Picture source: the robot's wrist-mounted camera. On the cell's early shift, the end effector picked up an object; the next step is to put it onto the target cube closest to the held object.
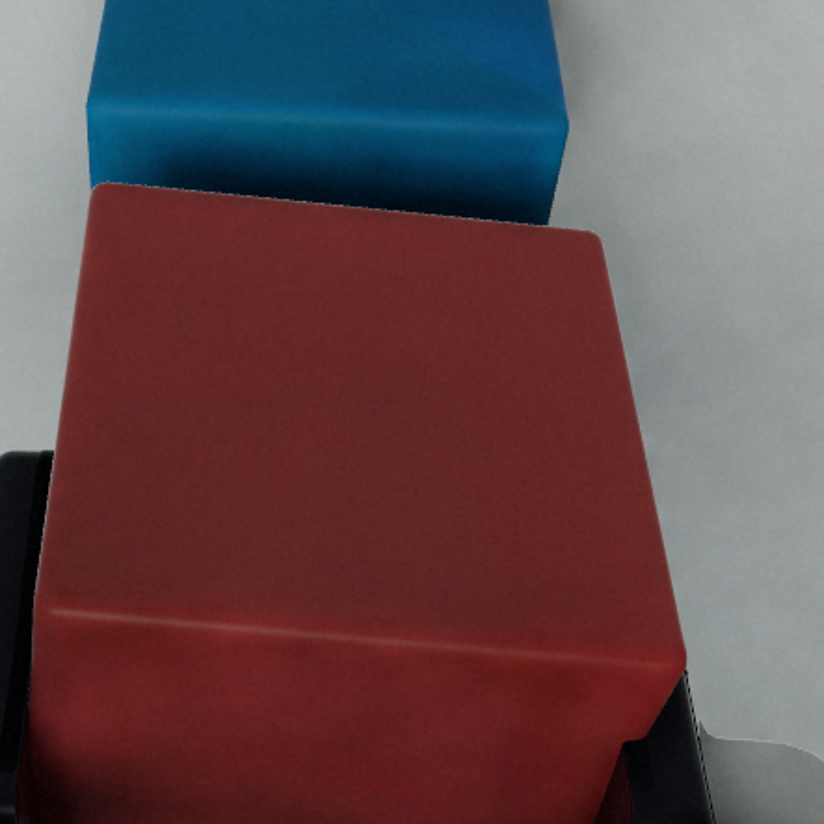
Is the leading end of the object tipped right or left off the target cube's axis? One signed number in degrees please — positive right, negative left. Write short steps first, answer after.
Leading end at x=312, y=373
30 mm back along its center line: x=315, y=608
If it were straight, that would be at x=308, y=609
The difference has a component of 6.6 px right
At about 10.72 px/mm, that's 6.6 / 10.72 = 0.6 mm
Its back end leans asin(0.6 / 30) = 1° that way, so its leading end points left
Answer: -1

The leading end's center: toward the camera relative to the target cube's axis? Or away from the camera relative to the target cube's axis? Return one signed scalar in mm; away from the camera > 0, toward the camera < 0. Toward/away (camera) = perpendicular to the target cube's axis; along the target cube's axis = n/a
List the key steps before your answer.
Leading end at x=312, y=373, target cube at x=313, y=288
Gap along the axis ≈ 13.5 mm
Pushed straight on, it lands at x=313, y=285
Its miss has a component of 3.8 px toward the camera
Scale that way ≈ 6.36 px/mm
Offset = 3.8 / 6.36 = 0.6 mm
Answer: -0.6

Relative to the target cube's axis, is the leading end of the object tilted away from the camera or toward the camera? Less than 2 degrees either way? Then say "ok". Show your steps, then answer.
If it were straight, the object would be seen about 47° from end-on
It's seen about 47° from end-on
Its back end leans 47 - 47 = 0°
Answer: ok

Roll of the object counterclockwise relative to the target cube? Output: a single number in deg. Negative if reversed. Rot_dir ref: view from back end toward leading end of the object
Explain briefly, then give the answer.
Across its leading end, its midline runs from x=80, y=351 to x=540, y=395
Matched to the target cube, that would run from x=81, y=365 to x=544, y=381
So it's rolled about 5° clockwise
Answer: -5

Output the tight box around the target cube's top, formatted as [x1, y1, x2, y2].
[82, 103, 574, 442]

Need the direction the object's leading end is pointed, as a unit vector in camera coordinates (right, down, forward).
[0.04, -0.72, 0.70]

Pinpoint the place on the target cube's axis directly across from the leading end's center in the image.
x=311, y=377

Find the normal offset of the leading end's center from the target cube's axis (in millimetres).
0.6 mm
